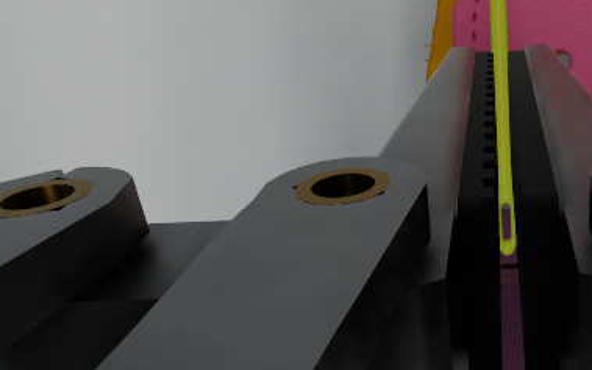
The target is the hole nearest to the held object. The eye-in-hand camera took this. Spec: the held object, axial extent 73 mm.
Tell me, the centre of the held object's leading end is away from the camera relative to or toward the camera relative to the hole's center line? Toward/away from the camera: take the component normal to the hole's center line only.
toward

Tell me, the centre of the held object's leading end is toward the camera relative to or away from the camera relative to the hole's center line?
toward

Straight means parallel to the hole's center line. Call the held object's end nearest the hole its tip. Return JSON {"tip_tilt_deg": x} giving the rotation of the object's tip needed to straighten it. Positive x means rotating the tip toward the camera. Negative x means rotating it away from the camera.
{"tip_tilt_deg": 16}

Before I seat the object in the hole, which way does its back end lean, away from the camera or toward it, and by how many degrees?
Toward the camera, by 16 degrees.

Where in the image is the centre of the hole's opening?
[511, 266]

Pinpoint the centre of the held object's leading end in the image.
[507, 254]

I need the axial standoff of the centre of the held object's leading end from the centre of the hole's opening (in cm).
0.47

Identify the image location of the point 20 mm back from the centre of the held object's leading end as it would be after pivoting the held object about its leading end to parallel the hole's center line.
[504, 155]

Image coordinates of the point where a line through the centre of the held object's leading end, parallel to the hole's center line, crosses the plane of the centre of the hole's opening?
[508, 276]
